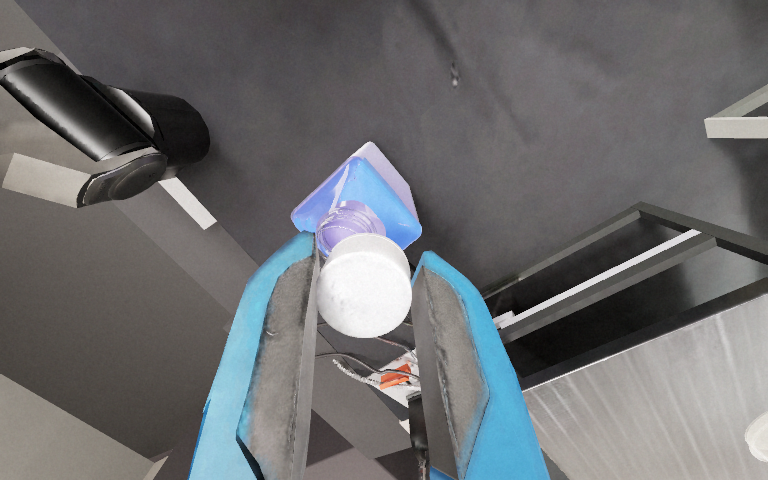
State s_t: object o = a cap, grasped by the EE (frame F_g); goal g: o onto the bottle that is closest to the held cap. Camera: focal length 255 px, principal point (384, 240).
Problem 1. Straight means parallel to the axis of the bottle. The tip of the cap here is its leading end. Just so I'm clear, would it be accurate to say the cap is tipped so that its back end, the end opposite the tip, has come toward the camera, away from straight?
Yes
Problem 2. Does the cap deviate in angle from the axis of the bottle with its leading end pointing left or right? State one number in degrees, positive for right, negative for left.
2
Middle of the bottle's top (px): (339, 253)
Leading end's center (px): (367, 273)
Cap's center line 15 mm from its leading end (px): (364, 288)
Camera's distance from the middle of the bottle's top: 14.3 cm
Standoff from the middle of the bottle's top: 19.3 mm
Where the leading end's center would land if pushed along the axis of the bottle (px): (370, 254)
